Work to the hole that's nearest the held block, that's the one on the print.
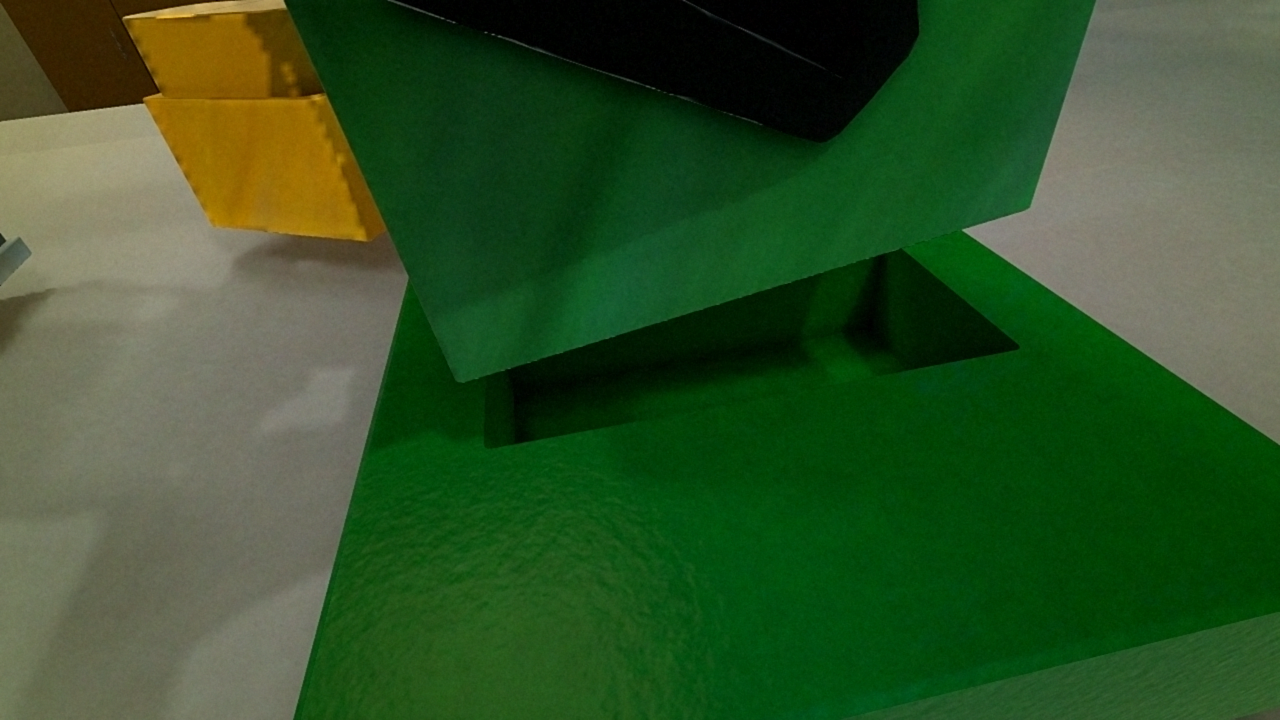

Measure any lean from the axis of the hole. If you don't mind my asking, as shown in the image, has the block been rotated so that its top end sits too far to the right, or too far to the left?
Its top end sits 2° too far to the left.

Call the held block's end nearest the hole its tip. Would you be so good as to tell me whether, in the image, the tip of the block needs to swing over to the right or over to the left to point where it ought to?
It needs to swing 2° over to the left.

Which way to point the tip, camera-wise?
Toward the camera.

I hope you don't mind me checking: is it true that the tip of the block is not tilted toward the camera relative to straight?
Yes

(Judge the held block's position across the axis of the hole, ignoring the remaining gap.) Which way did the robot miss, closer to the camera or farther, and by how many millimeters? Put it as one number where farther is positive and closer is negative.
-1.3 mm

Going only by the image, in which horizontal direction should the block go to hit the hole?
Rightward

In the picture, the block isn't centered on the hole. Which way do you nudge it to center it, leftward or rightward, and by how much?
Rightward, 2.0 mm

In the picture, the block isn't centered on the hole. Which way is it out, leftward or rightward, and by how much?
Leftward, 2.0 mm

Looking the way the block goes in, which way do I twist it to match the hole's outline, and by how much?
Clockwise, 7°

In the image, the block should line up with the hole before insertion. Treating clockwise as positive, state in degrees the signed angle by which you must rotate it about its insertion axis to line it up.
+7°

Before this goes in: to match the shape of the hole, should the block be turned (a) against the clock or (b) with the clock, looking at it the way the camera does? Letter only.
b
